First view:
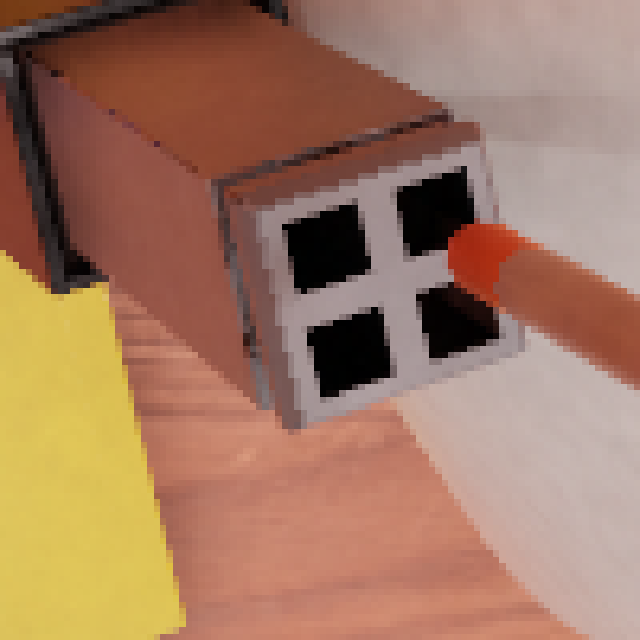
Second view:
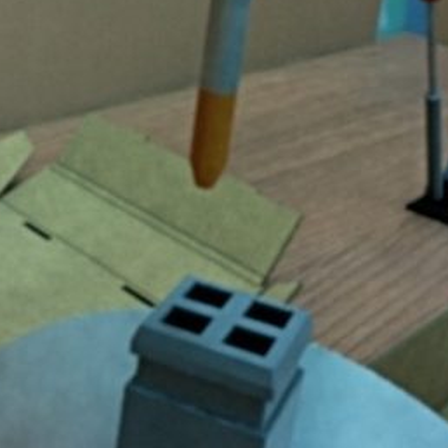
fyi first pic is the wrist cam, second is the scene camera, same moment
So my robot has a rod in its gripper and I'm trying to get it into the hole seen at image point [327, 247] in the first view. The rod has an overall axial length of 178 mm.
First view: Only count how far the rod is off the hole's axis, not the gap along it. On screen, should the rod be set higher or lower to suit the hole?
lower

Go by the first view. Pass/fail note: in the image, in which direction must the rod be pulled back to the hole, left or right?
Left

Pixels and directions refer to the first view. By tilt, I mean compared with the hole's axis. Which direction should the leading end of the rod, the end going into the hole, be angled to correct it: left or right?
right

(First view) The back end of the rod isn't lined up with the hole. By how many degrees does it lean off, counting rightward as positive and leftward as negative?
+2°
